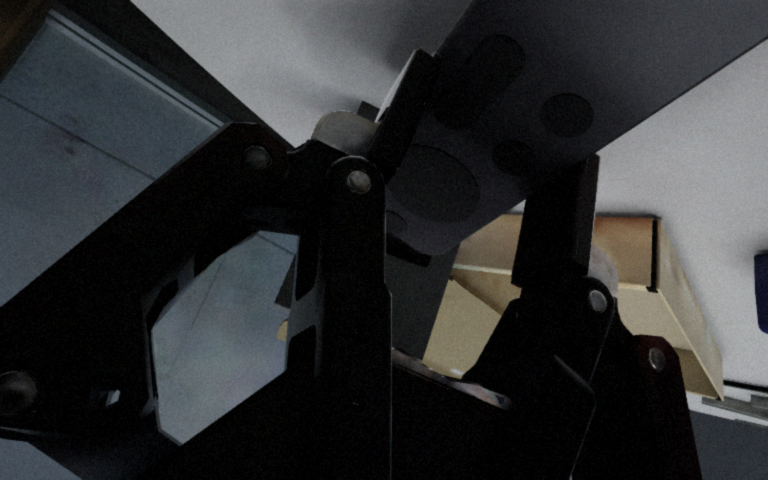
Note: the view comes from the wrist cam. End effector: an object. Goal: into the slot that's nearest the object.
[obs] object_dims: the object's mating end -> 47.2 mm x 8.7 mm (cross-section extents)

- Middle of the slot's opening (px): (384, 240)
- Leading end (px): (389, 222)
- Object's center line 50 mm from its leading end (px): (455, 157)
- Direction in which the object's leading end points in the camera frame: [-0.40, 0.37, 0.84]
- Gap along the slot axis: 33.6 mm
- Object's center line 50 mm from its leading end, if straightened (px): (431, 179)
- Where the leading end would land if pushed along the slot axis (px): (371, 240)
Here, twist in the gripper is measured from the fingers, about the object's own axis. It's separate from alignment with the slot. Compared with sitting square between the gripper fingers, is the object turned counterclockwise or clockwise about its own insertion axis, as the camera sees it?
Clockwise
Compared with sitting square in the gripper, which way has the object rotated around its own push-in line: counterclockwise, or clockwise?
It has rotated clockwise, by 11 degrees.
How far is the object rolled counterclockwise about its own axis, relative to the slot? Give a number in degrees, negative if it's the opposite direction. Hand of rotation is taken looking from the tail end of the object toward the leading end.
-11
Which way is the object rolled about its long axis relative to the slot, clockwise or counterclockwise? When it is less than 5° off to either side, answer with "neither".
Clockwise
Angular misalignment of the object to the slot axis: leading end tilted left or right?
Left
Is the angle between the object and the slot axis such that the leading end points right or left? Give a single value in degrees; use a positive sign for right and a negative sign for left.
-10
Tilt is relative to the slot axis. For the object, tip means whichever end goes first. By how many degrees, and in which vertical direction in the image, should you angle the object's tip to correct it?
10° up
